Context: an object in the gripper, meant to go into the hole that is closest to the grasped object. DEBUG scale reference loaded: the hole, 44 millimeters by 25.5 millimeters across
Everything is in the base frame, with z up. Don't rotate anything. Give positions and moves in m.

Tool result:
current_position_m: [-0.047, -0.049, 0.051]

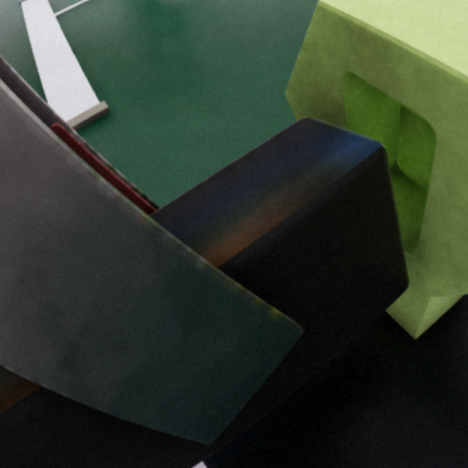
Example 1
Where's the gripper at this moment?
[-0.047, -0.049, 0.051]
